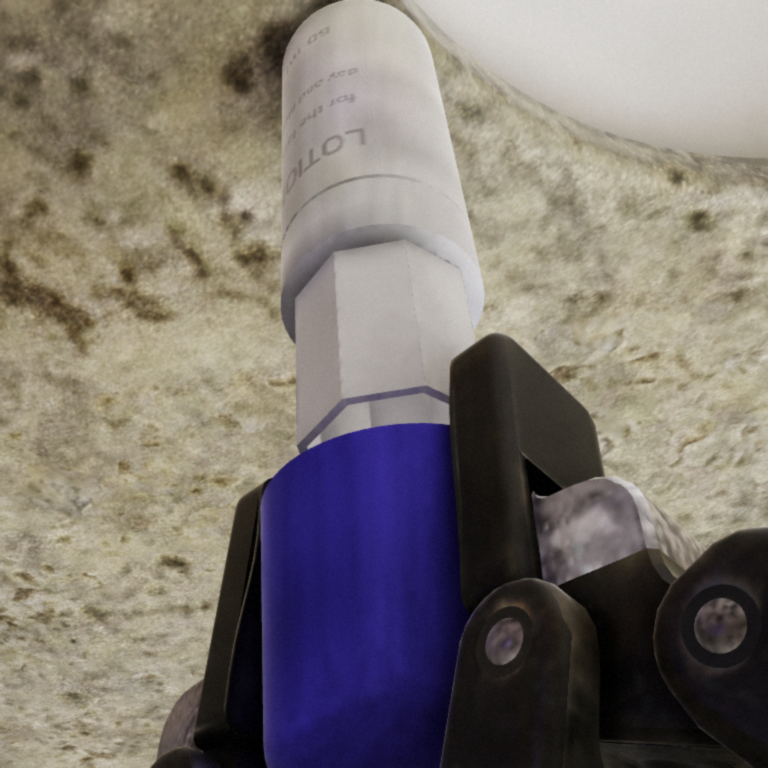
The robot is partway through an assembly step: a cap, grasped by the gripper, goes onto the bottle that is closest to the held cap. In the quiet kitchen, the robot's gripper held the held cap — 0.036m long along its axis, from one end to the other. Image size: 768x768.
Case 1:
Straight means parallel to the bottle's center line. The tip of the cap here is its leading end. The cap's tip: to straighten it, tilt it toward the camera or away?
Away, by 5°.

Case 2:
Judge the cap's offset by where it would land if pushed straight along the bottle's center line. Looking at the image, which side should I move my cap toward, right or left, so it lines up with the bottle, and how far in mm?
Right, 0.6 mm

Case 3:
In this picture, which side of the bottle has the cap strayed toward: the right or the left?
It has strayed toward the left.

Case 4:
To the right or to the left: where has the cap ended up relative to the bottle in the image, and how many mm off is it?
To the left, 0.6 mm

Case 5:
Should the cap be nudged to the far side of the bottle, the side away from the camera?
Yes

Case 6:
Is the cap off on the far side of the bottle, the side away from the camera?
No
